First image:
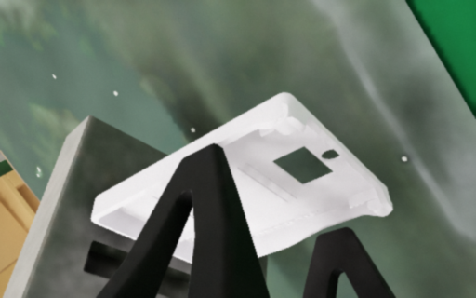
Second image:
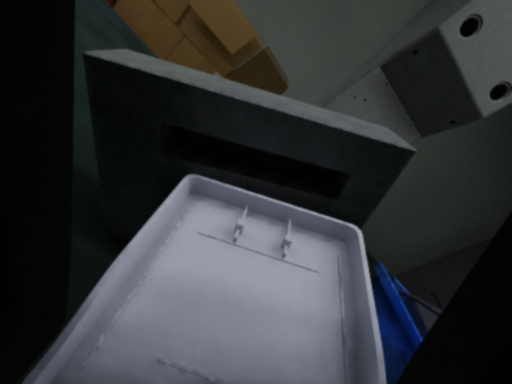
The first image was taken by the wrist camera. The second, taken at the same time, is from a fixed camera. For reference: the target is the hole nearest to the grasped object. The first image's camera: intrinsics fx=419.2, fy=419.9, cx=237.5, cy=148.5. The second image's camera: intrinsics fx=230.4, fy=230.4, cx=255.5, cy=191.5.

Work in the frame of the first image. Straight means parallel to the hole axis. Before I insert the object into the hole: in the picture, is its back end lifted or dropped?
Lifted
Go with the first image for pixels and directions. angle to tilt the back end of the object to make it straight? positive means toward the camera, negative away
+11°
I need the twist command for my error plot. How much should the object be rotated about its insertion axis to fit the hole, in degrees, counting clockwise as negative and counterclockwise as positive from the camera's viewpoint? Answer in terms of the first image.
-2°
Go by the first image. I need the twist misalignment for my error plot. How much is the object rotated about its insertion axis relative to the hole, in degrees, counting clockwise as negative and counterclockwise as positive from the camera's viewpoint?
2°
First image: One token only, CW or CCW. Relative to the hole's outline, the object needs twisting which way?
CW
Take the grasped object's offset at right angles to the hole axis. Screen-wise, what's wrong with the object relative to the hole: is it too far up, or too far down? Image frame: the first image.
It's too far up on the screen.
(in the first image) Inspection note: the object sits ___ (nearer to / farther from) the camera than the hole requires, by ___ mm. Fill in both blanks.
Nearer to, 1 mm
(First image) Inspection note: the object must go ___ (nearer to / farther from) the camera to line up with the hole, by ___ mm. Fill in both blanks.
Farther from, 1 mm
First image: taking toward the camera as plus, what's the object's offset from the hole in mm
+1 mm
